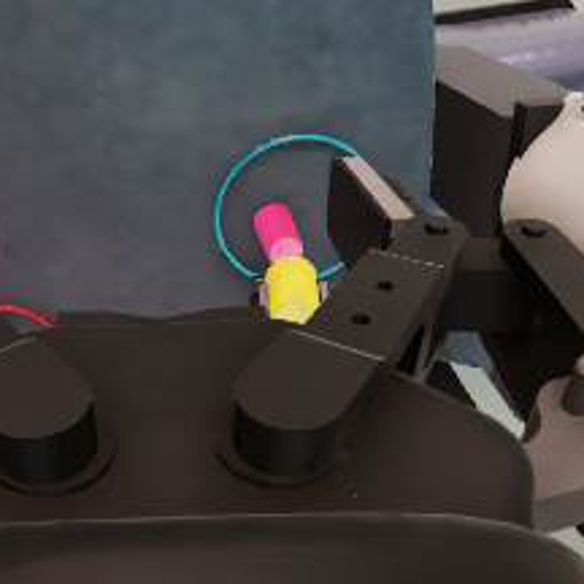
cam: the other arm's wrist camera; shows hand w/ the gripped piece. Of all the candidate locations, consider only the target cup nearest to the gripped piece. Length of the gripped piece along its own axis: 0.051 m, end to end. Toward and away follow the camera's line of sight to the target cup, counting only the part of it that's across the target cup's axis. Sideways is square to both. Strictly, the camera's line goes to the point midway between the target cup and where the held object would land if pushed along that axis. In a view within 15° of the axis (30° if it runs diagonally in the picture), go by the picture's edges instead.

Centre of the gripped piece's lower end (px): [290, 277]
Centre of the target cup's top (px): [285, 252]
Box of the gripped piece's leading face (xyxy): [265, 256, 316, 298]
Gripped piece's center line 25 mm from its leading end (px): [293, 296]
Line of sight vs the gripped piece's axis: 33°
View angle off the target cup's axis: 33°
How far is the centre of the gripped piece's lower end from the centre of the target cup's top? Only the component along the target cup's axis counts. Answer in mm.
Hard to tell at this size: roughly 18 to 67 mm. A closer look would settle it.
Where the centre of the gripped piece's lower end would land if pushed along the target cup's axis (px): [282, 255]
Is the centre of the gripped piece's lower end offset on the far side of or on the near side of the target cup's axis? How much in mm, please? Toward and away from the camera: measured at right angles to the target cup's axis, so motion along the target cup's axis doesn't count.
Can't tell exactly from this view: probably between 7.0 mm to the near side and 5.0 mm to the far side. I'd look again from closer, or from another side.
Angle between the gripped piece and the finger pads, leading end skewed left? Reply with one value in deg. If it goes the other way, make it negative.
0
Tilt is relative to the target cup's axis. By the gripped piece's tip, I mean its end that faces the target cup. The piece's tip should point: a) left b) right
a
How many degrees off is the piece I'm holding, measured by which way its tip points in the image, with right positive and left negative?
8°
